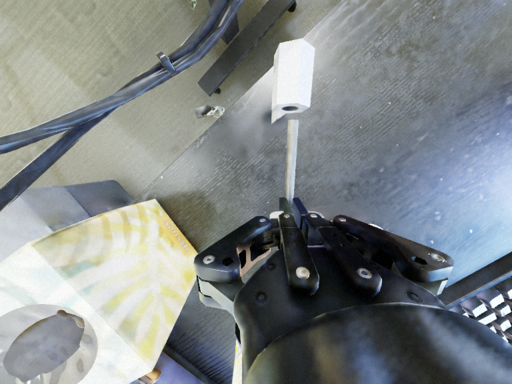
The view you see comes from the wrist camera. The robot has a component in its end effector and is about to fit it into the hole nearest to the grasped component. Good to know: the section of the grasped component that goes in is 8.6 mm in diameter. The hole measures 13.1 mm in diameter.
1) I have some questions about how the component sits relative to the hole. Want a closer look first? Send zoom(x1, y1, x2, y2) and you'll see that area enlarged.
zoom(240, 80, 340, 180)
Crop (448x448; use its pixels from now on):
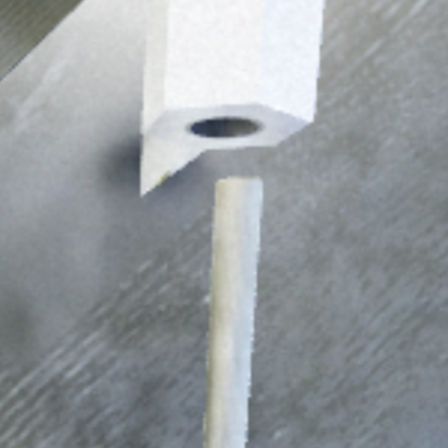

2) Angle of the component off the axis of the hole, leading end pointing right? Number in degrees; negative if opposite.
-1

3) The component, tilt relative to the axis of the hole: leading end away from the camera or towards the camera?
towards

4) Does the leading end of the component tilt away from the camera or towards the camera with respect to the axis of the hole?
towards

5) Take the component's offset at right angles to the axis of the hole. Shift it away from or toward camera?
Away

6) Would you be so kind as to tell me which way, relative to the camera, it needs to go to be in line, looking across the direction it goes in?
Away from the camera
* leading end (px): (239, 179)
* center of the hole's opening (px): (224, 128)
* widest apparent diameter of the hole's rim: 69 px
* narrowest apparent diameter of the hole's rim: 20 px
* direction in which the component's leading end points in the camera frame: [-0.01, -0.94, -0.35]
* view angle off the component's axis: 87°
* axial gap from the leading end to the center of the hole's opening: 10 mm
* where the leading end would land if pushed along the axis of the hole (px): (243, 120)
